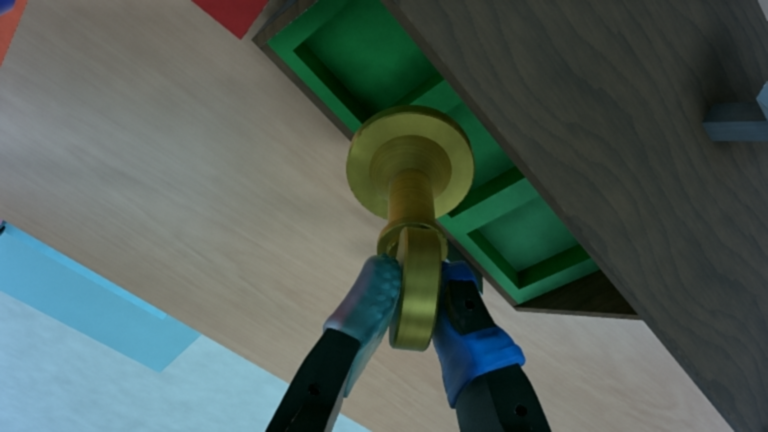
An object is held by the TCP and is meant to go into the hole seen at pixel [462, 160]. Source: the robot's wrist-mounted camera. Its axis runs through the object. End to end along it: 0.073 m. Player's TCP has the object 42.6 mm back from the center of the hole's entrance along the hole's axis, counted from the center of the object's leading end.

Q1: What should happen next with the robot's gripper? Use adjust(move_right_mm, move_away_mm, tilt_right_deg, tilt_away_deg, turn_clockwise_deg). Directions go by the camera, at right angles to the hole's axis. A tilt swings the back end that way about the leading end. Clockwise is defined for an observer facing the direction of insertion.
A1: adjust(18.4, 25.6, -6, 4, 0)

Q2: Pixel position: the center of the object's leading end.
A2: [409, 162]

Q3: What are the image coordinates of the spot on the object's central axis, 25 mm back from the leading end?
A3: [411, 206]

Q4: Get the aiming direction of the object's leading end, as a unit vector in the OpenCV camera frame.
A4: [0.03, -0.57, 0.82]

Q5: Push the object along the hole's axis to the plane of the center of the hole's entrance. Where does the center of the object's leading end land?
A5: [420, 100]

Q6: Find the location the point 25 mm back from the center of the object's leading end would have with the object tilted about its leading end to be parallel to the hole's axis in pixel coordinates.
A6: [401, 211]

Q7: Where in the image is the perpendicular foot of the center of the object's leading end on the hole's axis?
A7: [459, 228]

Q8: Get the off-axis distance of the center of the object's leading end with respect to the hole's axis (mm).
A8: 31.5
